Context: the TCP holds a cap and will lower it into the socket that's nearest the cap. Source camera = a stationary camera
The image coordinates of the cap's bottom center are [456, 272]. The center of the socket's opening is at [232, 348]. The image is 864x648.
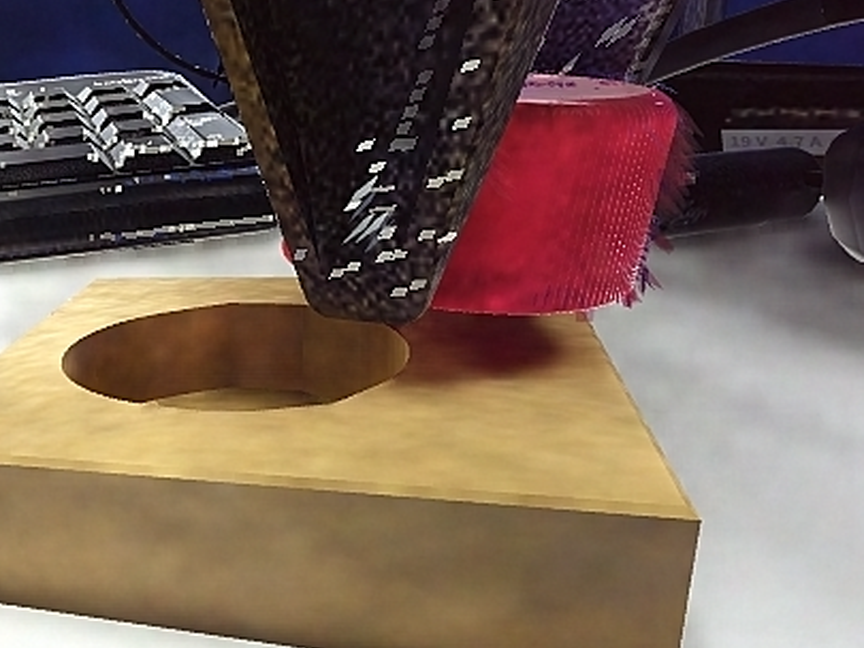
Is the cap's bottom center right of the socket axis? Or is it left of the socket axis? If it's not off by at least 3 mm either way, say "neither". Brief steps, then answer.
Bottom at [456, 272], socket at [232, 348]
Gap along the axis ≈ 6.6 mm
Pushed straight in, it lands at [453, 335]
Its miss has a component of 220.9 px right
Scale that way ≈ 10.15 px/mm
Offset = 220.9 / 10.15 = 21.8 mm
Answer: Right
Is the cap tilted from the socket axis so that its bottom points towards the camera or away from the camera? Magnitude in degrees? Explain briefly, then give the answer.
If it were straight, the cap would be seen about 76° from end-on
It's seen about 74° from end-on
Its rear end leans 76 - 74 = 2° towards the camera, so its bottom points away from the camera
Answer: Away, 2°
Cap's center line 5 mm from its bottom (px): [466, 222]
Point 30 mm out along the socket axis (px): [222, 47]
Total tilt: 7°
